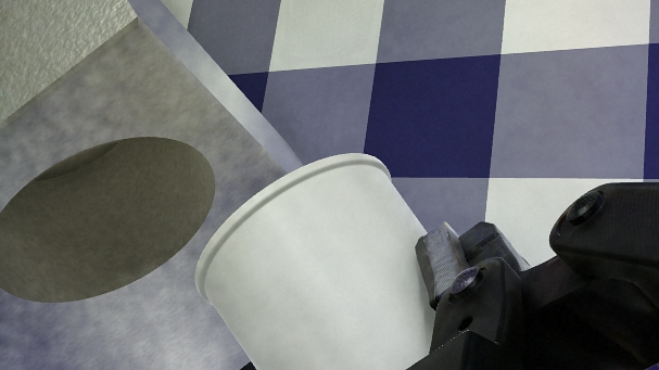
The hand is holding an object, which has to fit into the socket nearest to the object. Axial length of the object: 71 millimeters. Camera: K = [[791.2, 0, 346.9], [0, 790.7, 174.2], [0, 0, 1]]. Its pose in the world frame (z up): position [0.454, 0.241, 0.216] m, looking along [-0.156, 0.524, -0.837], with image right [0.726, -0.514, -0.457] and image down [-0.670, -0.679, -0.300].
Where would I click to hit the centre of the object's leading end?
x=294, y=230
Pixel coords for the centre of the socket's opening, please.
x=108, y=224
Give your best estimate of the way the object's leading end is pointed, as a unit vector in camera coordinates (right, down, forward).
[-0.53, -0.71, 0.46]
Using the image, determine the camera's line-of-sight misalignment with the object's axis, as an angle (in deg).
64
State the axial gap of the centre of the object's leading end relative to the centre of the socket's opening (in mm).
19.7
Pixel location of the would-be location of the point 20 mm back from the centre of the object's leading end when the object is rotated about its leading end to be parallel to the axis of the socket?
x=343, y=303
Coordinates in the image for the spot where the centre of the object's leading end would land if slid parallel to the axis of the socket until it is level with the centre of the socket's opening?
x=251, y=166
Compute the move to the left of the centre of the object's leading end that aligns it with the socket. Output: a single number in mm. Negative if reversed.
32.1
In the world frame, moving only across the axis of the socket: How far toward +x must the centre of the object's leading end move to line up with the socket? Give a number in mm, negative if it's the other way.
-26.7
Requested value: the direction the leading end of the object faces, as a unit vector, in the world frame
[0.02, 1.00, 0.08]
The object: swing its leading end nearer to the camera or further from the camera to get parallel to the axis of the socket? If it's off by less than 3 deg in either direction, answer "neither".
Further
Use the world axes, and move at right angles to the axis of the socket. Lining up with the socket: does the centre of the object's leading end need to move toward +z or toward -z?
+z
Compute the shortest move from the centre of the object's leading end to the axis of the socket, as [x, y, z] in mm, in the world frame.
[-26.7, 0.0, 19.2]
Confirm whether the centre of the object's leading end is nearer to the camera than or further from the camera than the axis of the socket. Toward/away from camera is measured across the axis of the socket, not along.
Further
